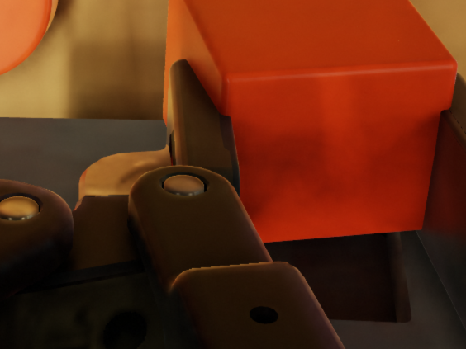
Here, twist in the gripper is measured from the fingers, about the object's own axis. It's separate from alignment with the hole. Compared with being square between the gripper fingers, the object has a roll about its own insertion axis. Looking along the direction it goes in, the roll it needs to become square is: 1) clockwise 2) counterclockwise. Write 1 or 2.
1
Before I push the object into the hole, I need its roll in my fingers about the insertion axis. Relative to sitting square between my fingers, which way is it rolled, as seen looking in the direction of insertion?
Counterclockwise
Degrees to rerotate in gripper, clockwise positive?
+9°
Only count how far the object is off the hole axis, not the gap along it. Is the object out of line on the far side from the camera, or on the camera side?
On the far side from the camera, 3.9 mm.
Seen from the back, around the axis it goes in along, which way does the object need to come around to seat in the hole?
Clockwise
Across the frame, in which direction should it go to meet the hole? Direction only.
left
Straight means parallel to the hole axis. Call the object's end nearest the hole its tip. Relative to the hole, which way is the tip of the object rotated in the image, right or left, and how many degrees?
Left, 5 degrees
